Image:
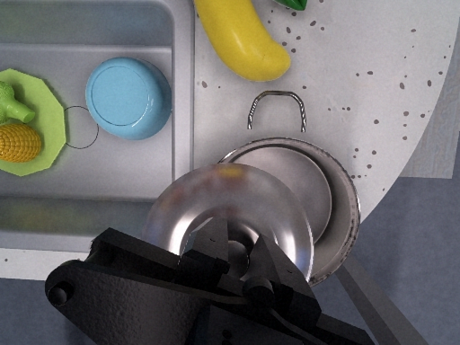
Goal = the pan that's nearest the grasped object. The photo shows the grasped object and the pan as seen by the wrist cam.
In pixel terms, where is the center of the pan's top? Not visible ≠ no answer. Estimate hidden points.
[276, 219]

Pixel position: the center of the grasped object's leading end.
[228, 249]

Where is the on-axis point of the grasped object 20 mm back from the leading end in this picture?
[230, 259]

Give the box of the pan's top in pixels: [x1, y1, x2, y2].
[194, 136, 361, 295]

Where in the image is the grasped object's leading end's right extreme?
[313, 242]

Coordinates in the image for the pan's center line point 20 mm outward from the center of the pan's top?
[280, 232]

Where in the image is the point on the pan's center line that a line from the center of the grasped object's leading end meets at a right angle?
[279, 227]

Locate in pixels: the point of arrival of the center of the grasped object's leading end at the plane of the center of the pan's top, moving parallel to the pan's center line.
[229, 240]

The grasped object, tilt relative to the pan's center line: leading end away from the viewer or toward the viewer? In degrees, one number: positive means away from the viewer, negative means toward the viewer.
11

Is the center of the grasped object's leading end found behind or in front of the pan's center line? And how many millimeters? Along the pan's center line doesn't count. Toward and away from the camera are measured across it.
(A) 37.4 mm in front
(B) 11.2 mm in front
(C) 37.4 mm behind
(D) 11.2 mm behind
D

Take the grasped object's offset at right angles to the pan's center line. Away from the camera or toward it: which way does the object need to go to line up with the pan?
toward
